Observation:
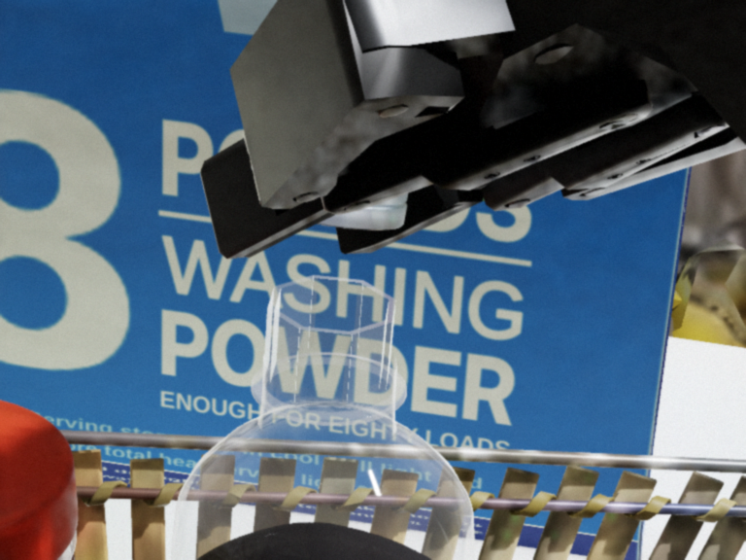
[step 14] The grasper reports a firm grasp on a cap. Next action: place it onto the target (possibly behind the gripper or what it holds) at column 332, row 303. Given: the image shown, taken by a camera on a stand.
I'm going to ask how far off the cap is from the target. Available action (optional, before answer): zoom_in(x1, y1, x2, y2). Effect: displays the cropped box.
zoom_in(180, 110, 470, 400)
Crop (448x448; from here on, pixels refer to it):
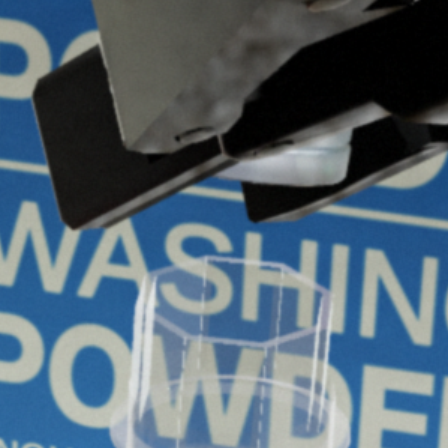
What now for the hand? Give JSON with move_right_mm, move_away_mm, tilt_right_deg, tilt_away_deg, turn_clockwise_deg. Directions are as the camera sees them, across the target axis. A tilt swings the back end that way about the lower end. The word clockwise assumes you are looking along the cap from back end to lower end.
{"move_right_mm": 2.4, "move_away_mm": -23.8, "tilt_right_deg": -4, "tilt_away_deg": -15, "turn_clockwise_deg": 0}
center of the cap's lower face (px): (228,161)
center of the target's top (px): (236,299)
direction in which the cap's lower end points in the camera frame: [-0.15, 0.97, 0.19]
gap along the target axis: 8.9 mm
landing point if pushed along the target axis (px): (223,220)
